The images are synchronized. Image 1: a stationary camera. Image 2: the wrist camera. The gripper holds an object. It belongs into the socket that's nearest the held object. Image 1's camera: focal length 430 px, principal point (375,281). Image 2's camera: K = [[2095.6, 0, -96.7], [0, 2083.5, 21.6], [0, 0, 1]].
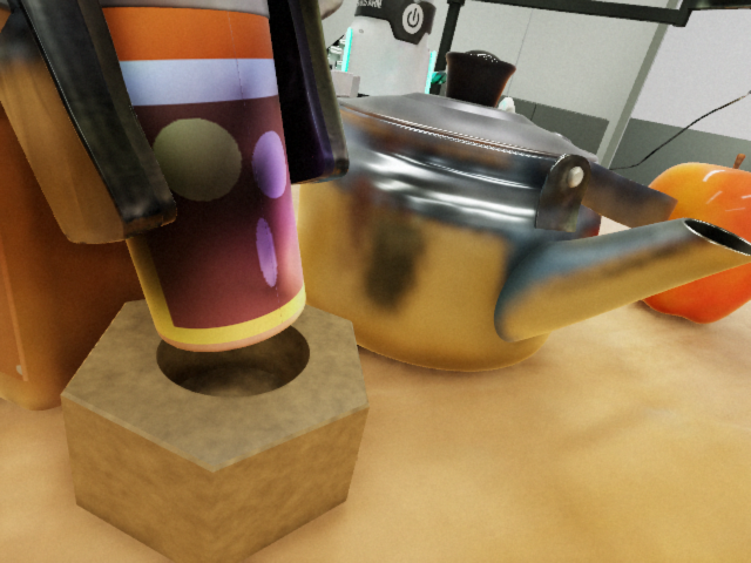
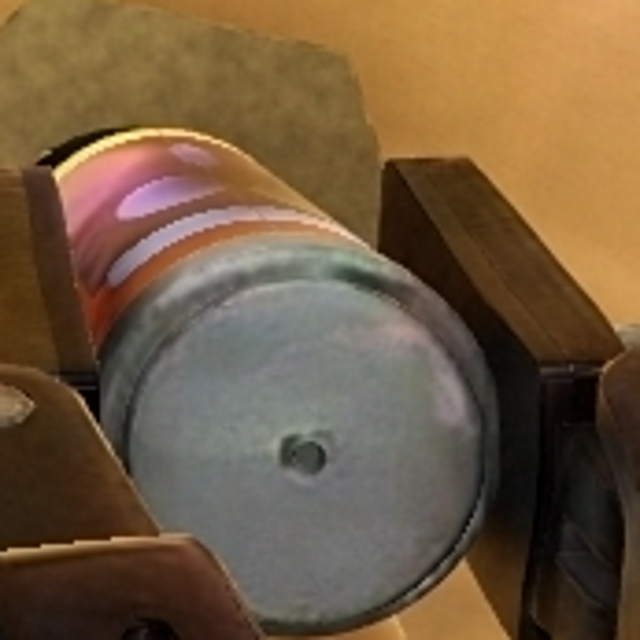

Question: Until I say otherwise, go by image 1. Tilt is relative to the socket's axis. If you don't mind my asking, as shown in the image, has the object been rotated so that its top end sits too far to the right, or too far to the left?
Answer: Its top end sits 13° too far to the left.

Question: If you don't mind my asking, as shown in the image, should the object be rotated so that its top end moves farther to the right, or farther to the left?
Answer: Its top end should move 13° farther to the right.

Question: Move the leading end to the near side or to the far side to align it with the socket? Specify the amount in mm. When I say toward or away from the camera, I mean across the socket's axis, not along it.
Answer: far side, 2.8 mm

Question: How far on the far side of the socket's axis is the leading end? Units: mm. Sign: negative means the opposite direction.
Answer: -2.8

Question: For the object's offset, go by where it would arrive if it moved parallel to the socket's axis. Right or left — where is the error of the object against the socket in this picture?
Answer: Left
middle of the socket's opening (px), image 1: (237,348)
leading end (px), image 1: (234,314)
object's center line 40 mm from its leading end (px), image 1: (190,92)
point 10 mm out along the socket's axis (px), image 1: (240,308)
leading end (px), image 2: (158,269)
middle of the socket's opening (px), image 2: (132,278)
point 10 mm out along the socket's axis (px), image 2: (130,286)
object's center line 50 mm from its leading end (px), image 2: (260,435)
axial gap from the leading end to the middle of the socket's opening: 10.1 mm
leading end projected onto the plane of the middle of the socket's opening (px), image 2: (158,262)
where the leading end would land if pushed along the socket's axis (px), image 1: (232,356)
